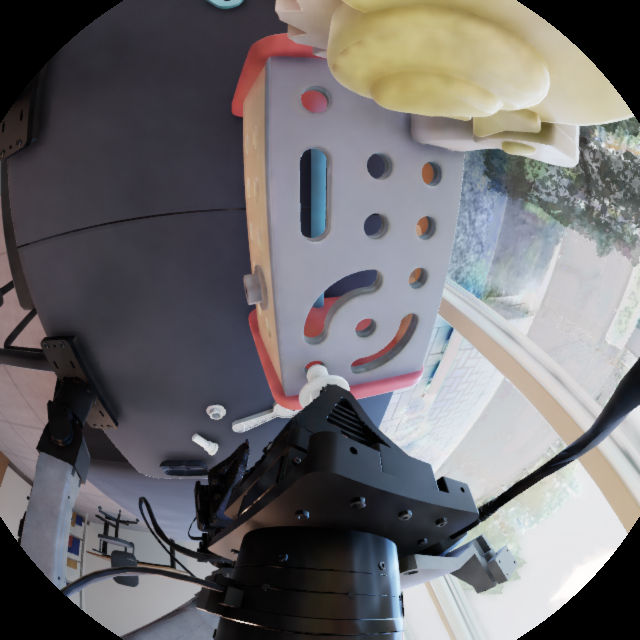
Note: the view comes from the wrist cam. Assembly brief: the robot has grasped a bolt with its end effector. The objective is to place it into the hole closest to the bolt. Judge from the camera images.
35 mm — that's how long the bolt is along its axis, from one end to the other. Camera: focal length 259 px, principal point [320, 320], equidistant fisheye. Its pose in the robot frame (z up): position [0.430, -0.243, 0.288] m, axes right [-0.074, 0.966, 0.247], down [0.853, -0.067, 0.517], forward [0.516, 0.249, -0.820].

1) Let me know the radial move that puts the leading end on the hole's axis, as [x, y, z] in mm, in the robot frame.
[-1.6, -0.8, 0.0]

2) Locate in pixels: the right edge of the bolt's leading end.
[324, 368]

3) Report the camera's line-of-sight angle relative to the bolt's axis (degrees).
44 degrees

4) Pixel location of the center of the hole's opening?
[314, 369]

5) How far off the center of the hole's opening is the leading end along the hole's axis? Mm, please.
1 mm

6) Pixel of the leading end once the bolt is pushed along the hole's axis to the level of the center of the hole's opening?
[315, 370]

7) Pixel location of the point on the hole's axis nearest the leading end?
[315, 369]

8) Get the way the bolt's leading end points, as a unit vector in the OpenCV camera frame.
[-0.24, -0.51, 0.83]

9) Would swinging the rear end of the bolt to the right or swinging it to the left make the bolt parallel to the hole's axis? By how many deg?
0 degrees

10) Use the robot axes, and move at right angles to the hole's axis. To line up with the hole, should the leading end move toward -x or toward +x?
-x

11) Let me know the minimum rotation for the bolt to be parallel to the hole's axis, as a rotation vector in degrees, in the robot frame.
[0, 1, 0]

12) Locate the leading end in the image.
[316, 371]

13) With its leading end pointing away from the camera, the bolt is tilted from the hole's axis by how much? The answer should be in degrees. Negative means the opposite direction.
+1

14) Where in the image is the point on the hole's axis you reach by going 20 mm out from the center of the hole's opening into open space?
[321, 388]
